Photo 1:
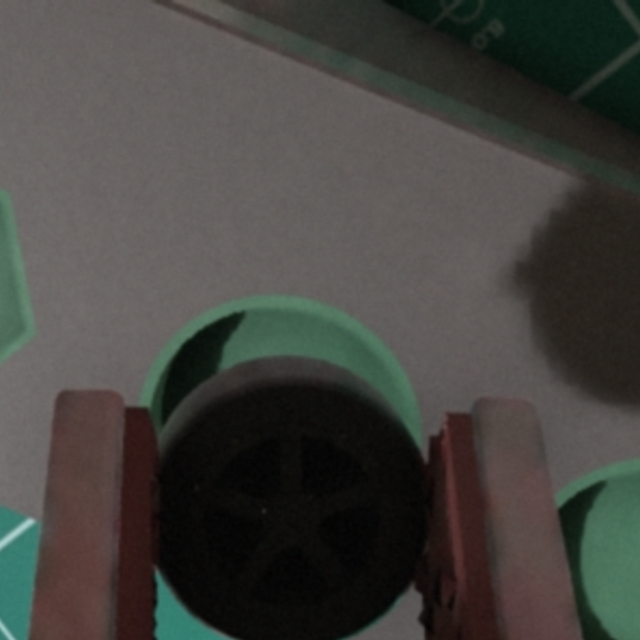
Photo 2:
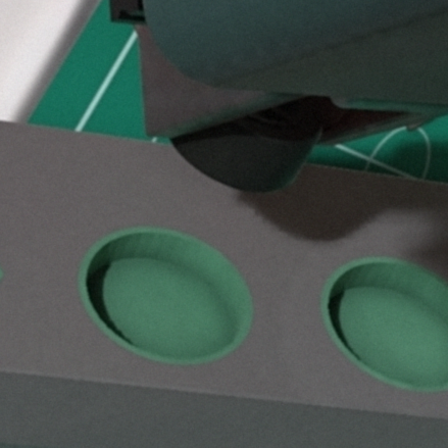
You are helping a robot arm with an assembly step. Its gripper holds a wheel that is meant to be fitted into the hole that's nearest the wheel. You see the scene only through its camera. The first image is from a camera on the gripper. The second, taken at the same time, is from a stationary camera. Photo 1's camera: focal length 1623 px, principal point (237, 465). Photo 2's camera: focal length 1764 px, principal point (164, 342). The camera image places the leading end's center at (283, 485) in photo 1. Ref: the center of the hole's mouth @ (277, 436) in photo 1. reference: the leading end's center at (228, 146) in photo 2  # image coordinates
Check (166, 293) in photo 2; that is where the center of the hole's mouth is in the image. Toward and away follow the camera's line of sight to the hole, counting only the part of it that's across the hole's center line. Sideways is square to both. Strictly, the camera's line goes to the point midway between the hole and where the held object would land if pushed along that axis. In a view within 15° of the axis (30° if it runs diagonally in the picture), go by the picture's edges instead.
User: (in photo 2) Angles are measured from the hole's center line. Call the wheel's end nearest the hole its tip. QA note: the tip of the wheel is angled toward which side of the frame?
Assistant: Left

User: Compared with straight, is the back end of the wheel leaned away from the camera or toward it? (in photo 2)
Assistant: Away from the camera

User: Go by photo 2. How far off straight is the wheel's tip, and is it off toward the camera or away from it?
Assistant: 10°, toward the camera

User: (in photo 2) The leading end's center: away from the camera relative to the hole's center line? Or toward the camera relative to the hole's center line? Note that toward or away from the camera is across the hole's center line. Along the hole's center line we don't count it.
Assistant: away

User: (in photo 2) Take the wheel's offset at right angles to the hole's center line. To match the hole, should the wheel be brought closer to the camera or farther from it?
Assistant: Closer

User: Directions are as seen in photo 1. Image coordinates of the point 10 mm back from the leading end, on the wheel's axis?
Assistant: (290, 516)

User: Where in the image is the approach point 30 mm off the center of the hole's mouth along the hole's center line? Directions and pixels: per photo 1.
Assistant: (232, 528)

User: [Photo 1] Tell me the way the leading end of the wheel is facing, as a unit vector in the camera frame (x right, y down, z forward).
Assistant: [-0.03, -0.25, 0.97]

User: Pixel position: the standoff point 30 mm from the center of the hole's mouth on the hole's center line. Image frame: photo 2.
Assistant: (214, 173)

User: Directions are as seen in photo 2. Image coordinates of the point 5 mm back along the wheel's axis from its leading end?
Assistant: (241, 122)

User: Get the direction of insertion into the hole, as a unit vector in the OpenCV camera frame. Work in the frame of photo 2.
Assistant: [-0.26, 0.63, 0.73]

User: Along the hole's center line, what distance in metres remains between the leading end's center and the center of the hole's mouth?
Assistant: 0.031 m

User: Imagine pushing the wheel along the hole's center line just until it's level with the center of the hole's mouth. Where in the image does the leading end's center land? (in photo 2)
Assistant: (179, 269)

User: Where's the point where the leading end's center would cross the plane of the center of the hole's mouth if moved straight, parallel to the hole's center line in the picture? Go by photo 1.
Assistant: (321, 397)
